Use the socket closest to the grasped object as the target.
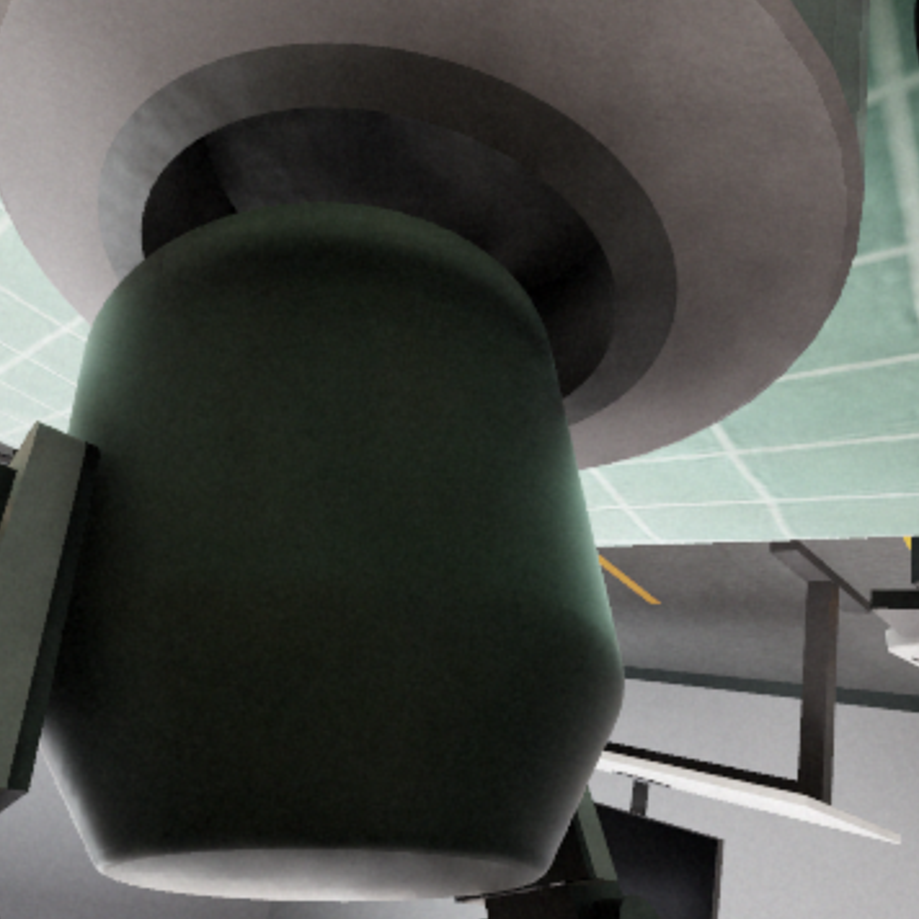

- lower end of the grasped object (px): x=313, y=426
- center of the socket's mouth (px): x=362, y=321
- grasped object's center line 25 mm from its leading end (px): x=314, y=551
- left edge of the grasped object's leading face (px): x=81, y=397
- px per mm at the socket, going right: 5.9
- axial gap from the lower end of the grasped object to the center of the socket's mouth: 18.7 mm
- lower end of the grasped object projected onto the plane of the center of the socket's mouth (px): x=341, y=333
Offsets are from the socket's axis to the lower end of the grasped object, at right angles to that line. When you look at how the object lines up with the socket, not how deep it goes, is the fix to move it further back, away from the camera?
No
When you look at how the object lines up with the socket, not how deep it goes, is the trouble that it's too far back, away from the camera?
Yes
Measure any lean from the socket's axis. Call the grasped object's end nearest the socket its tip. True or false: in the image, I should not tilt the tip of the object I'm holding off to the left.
True
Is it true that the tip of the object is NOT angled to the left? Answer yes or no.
no
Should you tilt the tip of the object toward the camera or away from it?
toward
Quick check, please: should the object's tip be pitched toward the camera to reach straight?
Yes
